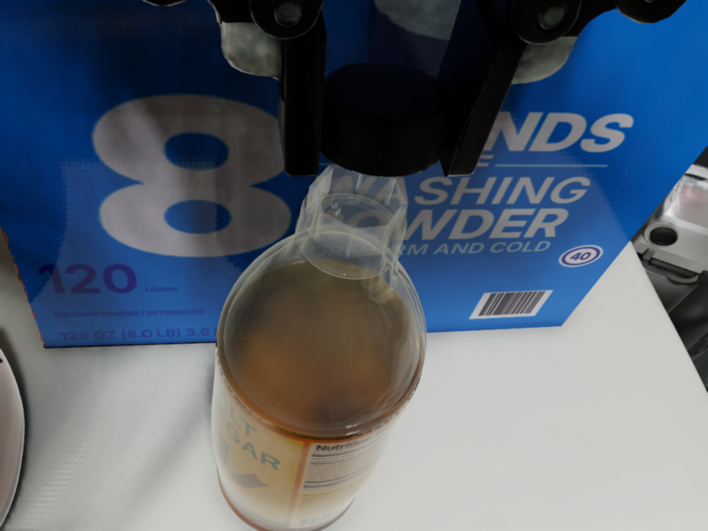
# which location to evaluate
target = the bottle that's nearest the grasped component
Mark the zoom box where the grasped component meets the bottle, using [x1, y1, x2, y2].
[240, 20, 500, 280]
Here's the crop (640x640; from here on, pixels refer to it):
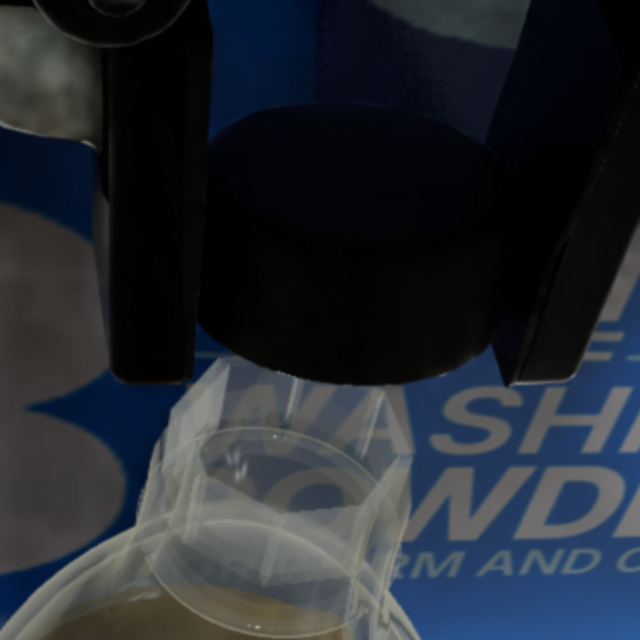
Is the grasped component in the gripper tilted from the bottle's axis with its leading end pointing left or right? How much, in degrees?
right, 7 degrees
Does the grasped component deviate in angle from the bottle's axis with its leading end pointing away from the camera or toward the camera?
toward
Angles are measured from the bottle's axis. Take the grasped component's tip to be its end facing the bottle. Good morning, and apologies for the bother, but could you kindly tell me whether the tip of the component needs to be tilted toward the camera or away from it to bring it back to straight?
Away
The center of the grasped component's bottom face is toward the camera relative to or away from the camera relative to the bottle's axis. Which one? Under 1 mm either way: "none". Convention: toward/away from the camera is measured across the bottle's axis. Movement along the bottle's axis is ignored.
away
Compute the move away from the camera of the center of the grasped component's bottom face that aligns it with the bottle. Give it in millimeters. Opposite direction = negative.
-3.5
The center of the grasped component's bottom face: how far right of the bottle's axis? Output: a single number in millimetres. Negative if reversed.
1.4
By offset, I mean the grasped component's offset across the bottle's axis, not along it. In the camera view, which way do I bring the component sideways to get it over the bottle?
To the left
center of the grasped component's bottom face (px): [342, 297]
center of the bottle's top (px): [292, 432]
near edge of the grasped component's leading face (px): [316, 384]
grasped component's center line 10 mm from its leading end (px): [354, 200]
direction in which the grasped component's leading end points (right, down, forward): [-0.08, 0.74, 0.67]
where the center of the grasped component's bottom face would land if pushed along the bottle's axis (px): [311, 412]
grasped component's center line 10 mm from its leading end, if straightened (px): [365, 212]
